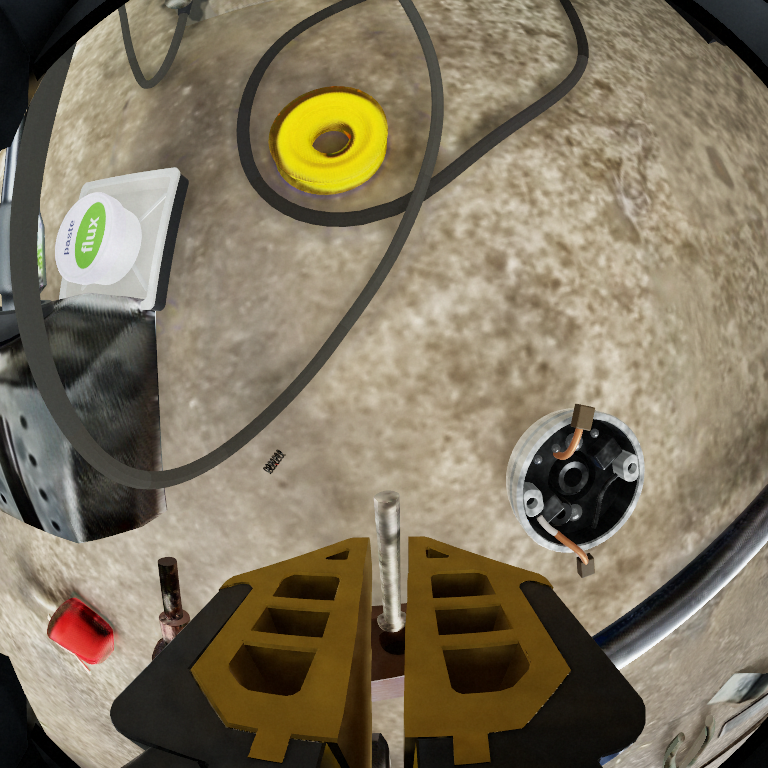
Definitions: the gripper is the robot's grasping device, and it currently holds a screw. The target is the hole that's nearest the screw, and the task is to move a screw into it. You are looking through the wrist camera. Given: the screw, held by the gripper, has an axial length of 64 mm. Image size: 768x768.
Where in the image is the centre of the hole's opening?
(399, 640)
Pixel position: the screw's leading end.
(392, 623)
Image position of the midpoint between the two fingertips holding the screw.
(389, 548)
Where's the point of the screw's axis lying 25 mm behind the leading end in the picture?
(391, 588)
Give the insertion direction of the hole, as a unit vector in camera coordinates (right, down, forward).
[0.06, 0.84, 0.55]
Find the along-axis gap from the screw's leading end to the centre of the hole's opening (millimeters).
3
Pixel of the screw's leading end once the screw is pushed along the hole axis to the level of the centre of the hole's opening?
(393, 626)
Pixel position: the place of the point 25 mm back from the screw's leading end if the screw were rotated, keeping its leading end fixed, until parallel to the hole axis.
(389, 590)
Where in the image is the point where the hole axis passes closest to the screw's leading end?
(398, 637)
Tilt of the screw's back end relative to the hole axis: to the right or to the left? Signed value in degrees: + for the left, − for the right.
-1
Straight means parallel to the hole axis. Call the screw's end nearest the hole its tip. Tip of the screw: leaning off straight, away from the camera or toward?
Toward
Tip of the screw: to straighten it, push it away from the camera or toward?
Away
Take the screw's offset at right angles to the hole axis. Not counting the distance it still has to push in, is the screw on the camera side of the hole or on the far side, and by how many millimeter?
On the far side, 5 mm.
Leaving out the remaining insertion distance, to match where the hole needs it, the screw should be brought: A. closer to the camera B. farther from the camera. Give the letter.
A
